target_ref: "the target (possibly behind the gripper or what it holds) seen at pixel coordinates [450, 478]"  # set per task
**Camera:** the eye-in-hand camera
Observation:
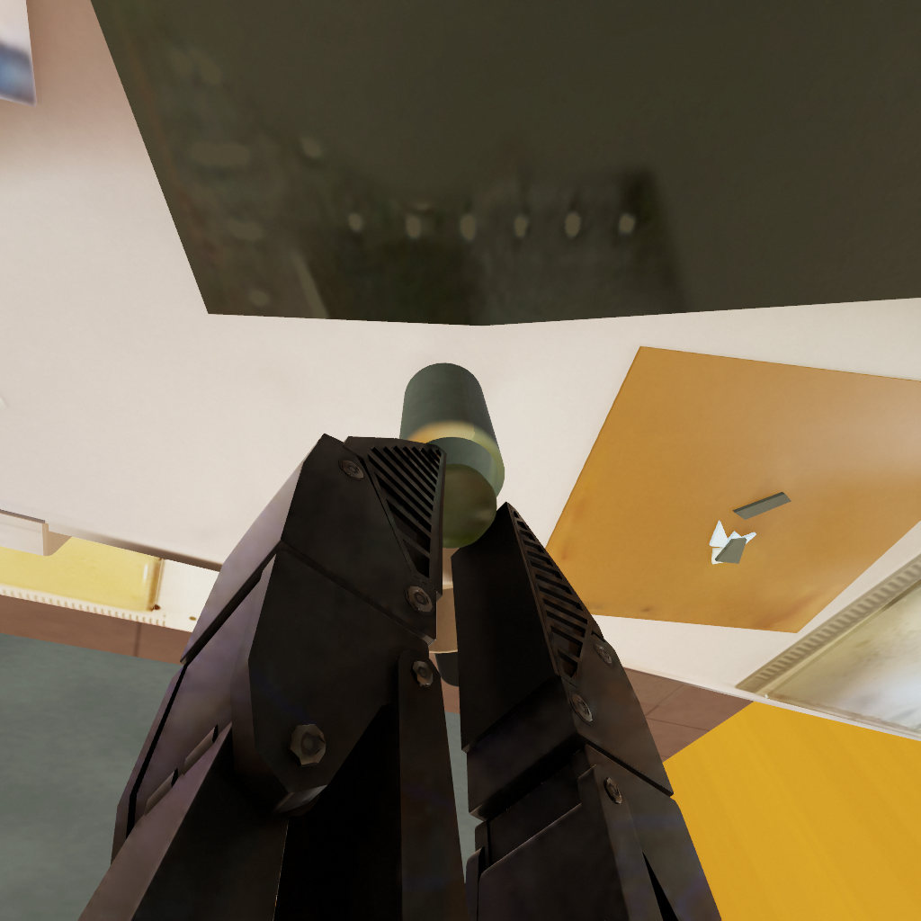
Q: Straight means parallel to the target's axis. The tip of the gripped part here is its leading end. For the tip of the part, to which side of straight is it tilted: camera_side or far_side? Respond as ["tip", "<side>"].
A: ["tip", "far_side"]

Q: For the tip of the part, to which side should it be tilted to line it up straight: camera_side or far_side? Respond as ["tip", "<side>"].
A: ["tip", "camera_side"]
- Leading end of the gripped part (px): [451, 502]
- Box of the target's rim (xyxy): [403, 437, 497, 515]
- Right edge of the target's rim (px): [498, 474]
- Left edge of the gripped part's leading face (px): [411, 508]
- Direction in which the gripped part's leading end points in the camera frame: [-0.23, -0.30, 0.93]
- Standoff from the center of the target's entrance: 13 mm
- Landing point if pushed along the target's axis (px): [450, 479]
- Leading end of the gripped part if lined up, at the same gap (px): [452, 501]
